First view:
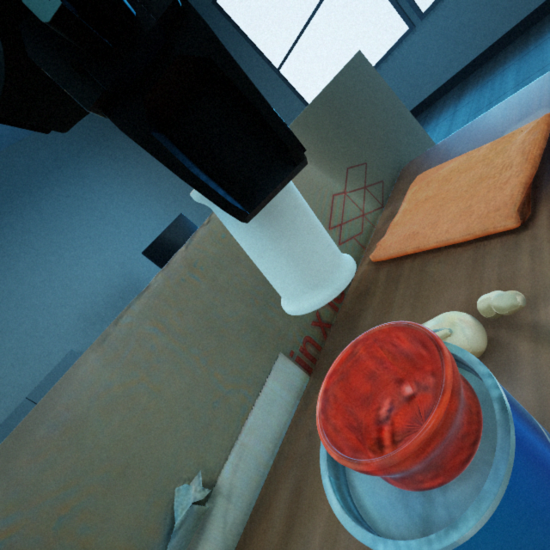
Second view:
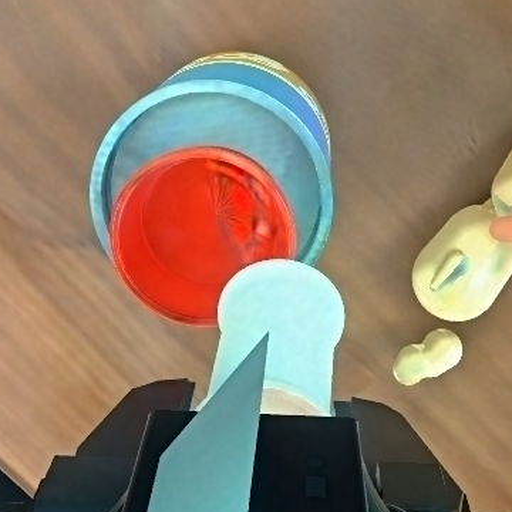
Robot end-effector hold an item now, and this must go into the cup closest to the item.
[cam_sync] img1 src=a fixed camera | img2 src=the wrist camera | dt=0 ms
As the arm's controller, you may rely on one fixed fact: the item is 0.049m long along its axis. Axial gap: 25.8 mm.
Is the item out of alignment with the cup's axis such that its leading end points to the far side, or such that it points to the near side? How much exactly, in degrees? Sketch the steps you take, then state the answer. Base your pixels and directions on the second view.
If it were straight, the item would be seen about 21° from end-on
It's seen about 32° from end-on
Its back end leans 32 - 21 = 11° to the far side, so its leading end points to the near side
Final answer: 11° to the near side
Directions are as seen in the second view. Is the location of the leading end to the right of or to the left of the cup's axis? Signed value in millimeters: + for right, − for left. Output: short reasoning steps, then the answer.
Leading end at (281, 313), cup at (202, 241)
Gap along the axis ≈ 25.8 mm
Pushed straight in, it lands at (286, 277)
Its miss has a component of 90.1 px right
Scale that way ≈ 3.93 px/mm
Offset = 90.1 / 3.93 = 22.9 mm
Final answer: 22.9
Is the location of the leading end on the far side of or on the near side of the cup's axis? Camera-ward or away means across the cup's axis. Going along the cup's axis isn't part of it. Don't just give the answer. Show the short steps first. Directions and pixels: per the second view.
The second view: leading end at (281, 313), cup at (202, 241)
The first view: leading end at (319, 285), cup at (371, 383)
Let g be the gap along the axis, d the offset away from the second view's camera, and s the offset to the right in the second view
s ≈ 22.9 mm
In the second view it looks 8.3 mm out along the axis: 0.32 g + 0.94 d - 0.14 s = 8.3
In the first view it looks 31.7 mm out along the axis: 0.77 g - 0.3 d + 0.56 s = 31.7
Solving: g = 25.9 mm, d = 3.4 mm
Final answer: far side
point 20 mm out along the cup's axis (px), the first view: (326, 345)
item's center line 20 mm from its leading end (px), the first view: (285, 240)
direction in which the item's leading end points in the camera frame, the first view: [0.59, 0.75, 0.30]
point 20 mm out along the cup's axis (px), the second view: (192, 266)
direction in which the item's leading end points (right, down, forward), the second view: [0.02, -0.48, 0.87]
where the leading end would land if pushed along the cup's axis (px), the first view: (367, 330)
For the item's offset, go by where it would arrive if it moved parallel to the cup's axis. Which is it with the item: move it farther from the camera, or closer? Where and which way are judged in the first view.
Move it closer to the camera, 19.6 mm.
